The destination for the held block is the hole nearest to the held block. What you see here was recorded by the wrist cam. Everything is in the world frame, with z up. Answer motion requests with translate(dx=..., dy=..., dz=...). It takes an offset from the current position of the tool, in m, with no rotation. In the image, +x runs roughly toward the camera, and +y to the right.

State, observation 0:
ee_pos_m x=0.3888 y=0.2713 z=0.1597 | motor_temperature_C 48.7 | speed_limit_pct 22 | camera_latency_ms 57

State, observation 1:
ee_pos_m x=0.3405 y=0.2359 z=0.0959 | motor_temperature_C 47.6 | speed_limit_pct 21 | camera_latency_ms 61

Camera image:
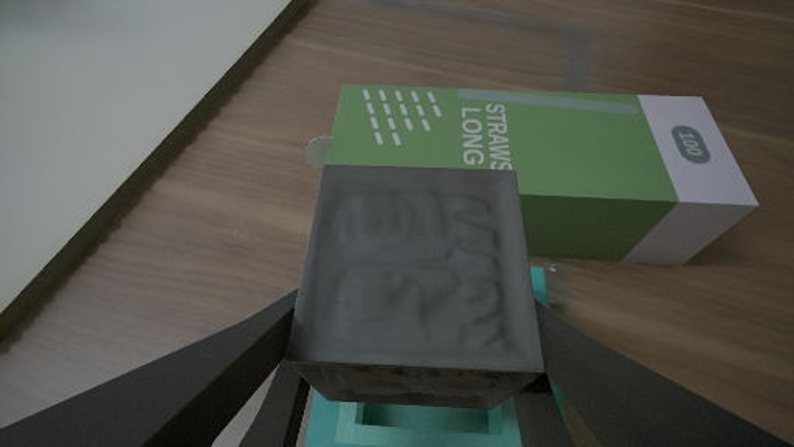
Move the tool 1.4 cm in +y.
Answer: translate(dx=0.0000, dy=0.0140, dz=0.0000)

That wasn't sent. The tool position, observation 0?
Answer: x=0.3888 y=0.2713 z=0.1597

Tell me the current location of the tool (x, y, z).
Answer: x=0.3405 y=0.2359 z=0.0959
